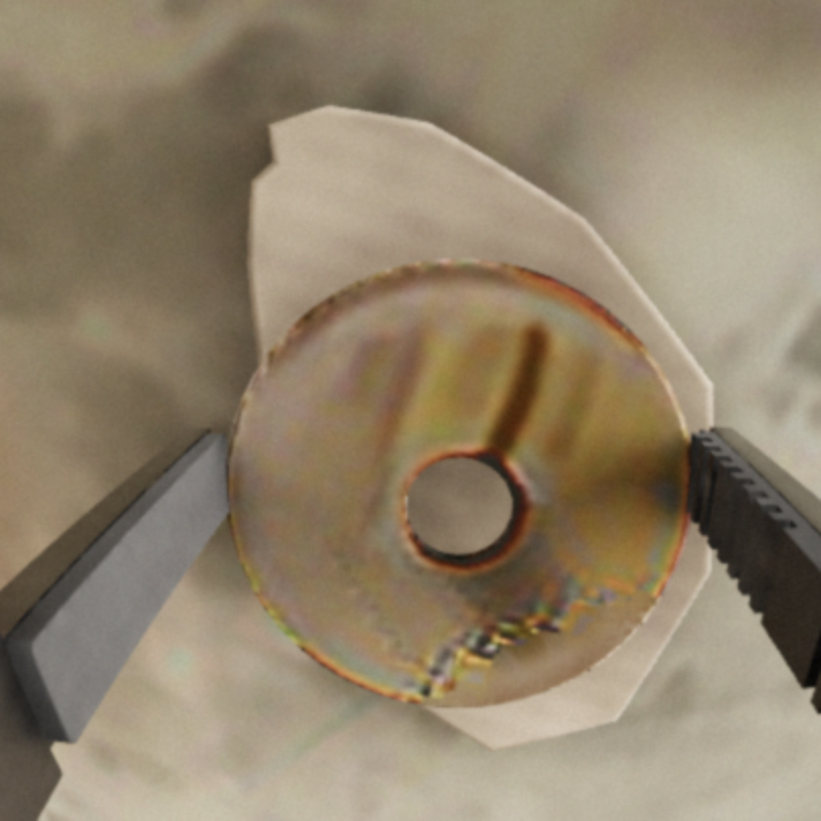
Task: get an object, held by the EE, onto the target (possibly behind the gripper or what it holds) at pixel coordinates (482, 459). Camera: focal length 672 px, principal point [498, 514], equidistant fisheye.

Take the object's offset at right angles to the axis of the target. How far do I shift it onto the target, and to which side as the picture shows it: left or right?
4 mm to the right

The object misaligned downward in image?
Yes
